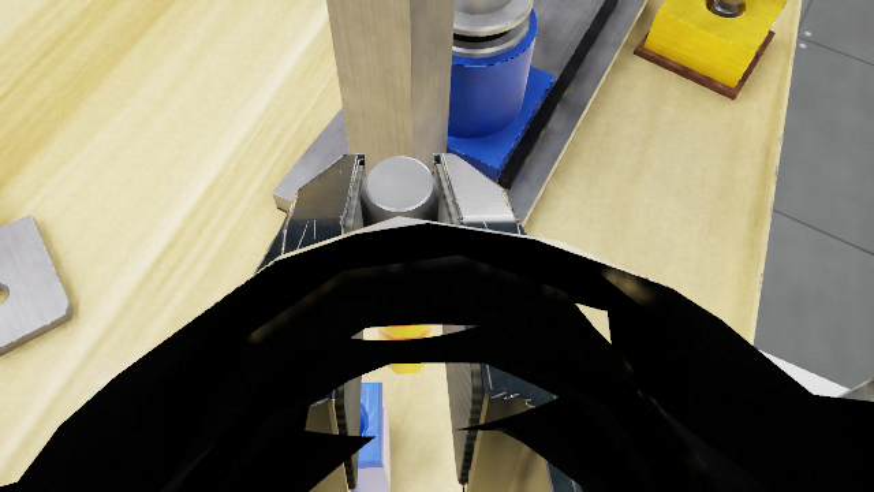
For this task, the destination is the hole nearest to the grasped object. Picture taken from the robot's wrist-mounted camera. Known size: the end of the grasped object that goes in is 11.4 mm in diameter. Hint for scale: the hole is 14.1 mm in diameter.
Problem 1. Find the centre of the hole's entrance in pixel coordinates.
(339, 422)

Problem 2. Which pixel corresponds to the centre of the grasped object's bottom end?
(406, 351)

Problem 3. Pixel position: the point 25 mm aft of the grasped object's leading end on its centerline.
(404, 304)

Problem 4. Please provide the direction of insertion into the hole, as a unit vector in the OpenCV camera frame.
[-0.02, 0.51, 0.86]

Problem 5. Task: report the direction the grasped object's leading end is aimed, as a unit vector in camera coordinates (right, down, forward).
[-0.03, 0.52, 0.85]

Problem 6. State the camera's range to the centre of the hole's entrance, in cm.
18.3 cm

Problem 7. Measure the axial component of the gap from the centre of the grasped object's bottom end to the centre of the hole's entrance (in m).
0.035

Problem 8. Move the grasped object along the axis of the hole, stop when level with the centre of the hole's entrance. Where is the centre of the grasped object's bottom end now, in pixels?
(408, 395)

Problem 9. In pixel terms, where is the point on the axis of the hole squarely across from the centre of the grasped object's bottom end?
(322, 382)

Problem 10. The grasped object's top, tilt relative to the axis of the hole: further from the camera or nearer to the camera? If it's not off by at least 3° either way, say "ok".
ok

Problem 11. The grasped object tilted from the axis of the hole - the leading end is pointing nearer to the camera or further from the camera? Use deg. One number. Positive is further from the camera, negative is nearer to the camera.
-1

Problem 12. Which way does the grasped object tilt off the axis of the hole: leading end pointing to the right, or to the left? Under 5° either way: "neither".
neither

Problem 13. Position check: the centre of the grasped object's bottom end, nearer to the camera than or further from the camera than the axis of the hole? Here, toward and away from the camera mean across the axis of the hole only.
further

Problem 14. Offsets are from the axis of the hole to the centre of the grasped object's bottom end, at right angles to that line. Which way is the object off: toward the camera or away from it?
Away from the camera, 2 mm.
